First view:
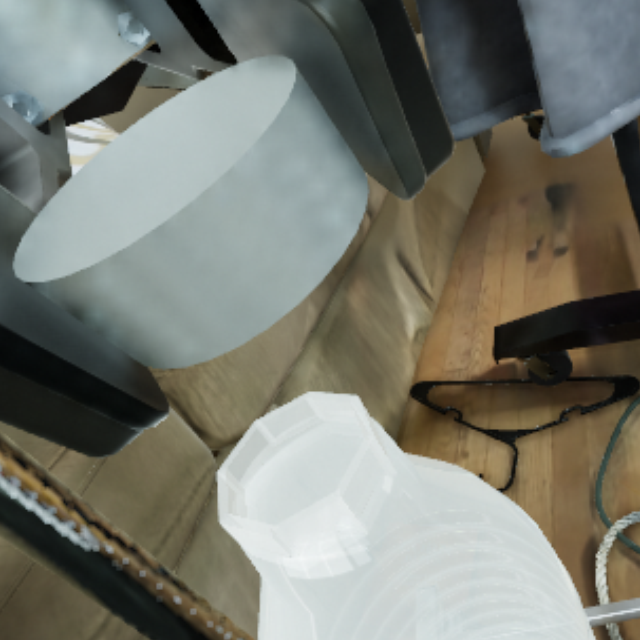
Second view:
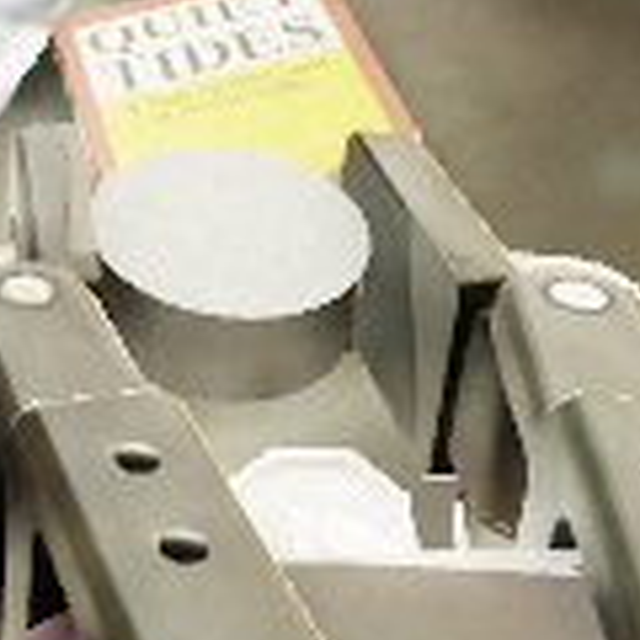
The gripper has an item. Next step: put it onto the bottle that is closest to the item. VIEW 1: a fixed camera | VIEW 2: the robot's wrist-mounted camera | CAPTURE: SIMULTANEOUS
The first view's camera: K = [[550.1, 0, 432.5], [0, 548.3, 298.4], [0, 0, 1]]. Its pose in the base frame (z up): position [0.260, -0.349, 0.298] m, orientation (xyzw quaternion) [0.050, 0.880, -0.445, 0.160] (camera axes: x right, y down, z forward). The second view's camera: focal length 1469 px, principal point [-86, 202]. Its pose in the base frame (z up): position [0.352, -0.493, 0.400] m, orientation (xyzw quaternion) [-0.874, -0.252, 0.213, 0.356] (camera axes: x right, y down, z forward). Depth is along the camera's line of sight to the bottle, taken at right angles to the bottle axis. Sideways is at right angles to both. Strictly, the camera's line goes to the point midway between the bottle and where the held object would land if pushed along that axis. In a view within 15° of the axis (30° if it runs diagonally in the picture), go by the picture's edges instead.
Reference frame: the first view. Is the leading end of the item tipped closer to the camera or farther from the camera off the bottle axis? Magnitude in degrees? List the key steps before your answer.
If it were straight, the item would be seen about 70° from end-on
It's seen about 65° from end-on
Its tail end leans 70 - 65 = 5° closer to the camera, so its leading end points farther from the camera
Final answer: 5° farther

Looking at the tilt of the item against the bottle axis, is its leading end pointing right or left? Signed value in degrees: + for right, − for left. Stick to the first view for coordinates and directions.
11

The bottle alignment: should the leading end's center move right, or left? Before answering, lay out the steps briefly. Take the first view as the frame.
Leading end at [243, 247], bottle at [293, 454]
Gap along the axis ≈ 32.6 mm
Pushed straight on, it lands at [367, 443]
Its miss has a component of 67.0 px right
Scale that way ≈ 7.56 px/mm
Offset = 67.0 / 7.56 = 8.9 mm
Final answer: left

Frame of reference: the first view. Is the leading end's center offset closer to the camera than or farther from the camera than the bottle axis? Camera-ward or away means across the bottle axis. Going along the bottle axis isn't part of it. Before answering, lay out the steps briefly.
The first view: leading end at [243, 247], bottle at [293, 454]
The second view: leading end at [213, 308], bottle at [312, 524]
Let g be the gap along the axis, d the offset away from the first view's camera, and s the offset to the right in the first view
s ≈ 8.9 mm
In the first view it looks 19.9 mm out along the axis: 0.77 g + 0.64 d - 0.04 s = 19.9
In the second view it looks 23.2 mm out along the axis: 0.57 g - 0.81 d - 0.15 s = 23.2
Solving: g = 32.5 mm, d = -7.4 mm
Final answer: closer
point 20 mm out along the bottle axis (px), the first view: [216, 354]
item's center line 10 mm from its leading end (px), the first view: [171, 172]
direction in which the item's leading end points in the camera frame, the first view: [0.42, 0.62, 0.66]
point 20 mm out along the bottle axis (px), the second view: [309, 420]
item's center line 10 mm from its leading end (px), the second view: [224, 239]
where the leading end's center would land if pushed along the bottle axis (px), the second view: [229, 484]
